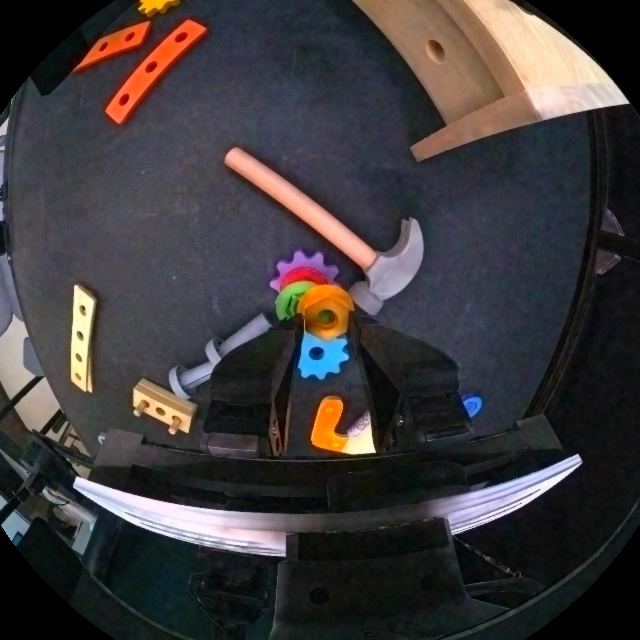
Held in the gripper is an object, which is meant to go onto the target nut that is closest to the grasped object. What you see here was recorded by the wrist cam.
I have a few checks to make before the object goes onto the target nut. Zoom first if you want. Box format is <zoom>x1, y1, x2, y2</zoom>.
<zoom>250, 230, 400, 380</zoom>
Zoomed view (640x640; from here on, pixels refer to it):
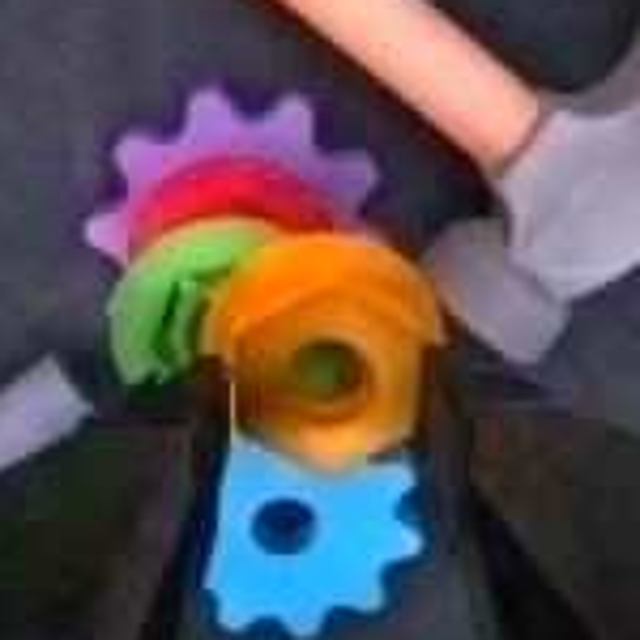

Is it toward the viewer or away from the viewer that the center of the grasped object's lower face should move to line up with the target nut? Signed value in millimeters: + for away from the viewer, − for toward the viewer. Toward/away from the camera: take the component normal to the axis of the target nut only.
-0.9

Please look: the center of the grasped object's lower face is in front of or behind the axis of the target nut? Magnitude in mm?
behind, 0.9 mm

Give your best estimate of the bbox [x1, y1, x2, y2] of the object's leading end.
[200, 231, 444, 457]

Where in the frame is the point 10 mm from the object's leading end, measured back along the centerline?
(326, 378)

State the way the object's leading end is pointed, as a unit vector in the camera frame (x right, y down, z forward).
[-0.03, -0.41, 0.91]

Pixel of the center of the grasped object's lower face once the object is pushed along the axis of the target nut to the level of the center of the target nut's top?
(321, 341)

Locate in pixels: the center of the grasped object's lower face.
(322, 349)

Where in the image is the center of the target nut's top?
(230, 336)

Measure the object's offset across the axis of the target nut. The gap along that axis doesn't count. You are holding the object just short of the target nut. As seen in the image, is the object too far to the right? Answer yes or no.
Yes

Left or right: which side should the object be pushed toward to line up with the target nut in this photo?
left
